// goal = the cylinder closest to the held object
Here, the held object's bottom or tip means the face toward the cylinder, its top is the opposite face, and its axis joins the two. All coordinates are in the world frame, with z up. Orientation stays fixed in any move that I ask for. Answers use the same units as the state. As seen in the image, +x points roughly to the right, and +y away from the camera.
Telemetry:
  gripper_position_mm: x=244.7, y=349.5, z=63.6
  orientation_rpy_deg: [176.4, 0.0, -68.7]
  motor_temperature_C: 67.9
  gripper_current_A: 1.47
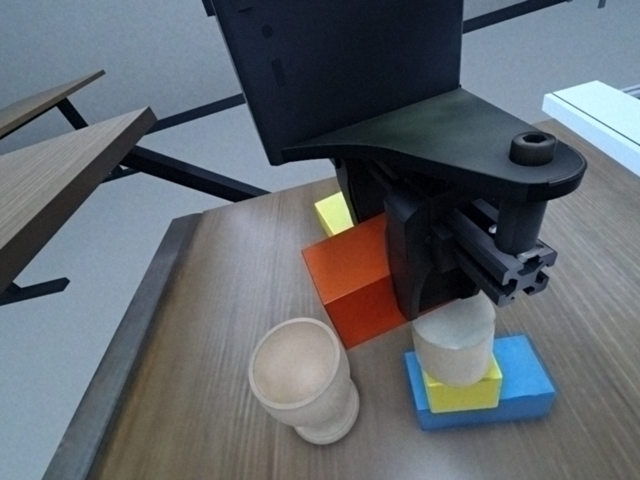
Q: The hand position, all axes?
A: x=244.7, y=349.5, z=63.6
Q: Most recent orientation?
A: [176.4, 0.0, -68.7]
